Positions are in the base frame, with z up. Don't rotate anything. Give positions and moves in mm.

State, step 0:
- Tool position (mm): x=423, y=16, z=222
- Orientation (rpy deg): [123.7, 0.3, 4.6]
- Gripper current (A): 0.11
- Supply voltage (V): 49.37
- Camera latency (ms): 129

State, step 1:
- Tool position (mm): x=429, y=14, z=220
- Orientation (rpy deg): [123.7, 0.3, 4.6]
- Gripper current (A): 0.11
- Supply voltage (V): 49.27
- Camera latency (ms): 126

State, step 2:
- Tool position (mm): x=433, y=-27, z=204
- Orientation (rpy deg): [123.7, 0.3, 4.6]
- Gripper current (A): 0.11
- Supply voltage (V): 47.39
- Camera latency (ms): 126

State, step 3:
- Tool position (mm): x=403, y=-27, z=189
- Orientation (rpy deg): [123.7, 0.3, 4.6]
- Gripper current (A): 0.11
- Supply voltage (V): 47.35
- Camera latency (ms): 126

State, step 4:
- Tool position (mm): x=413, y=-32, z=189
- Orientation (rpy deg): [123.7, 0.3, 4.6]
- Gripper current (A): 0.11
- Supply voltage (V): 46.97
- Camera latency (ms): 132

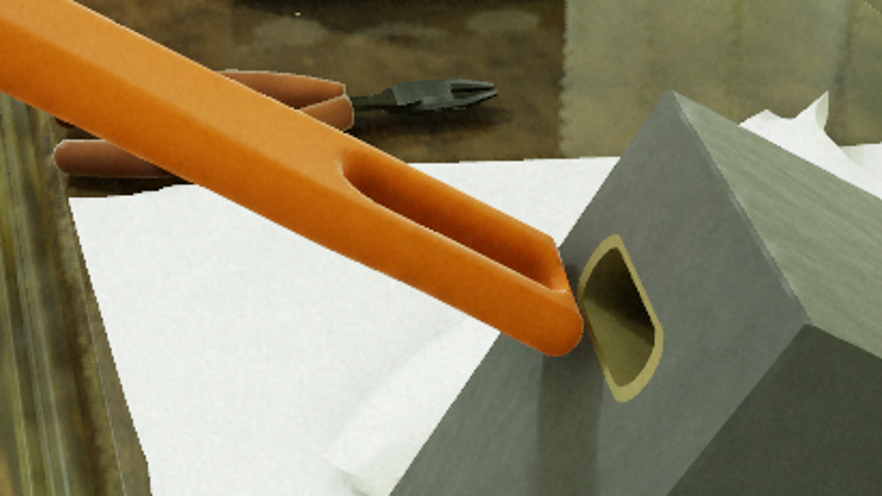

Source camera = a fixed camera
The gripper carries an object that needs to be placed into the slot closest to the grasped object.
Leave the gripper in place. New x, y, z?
x=413, y=-32, z=189
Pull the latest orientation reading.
[123.7, 0.3, 4.6]
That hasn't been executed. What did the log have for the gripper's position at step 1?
x=429, y=14, z=220
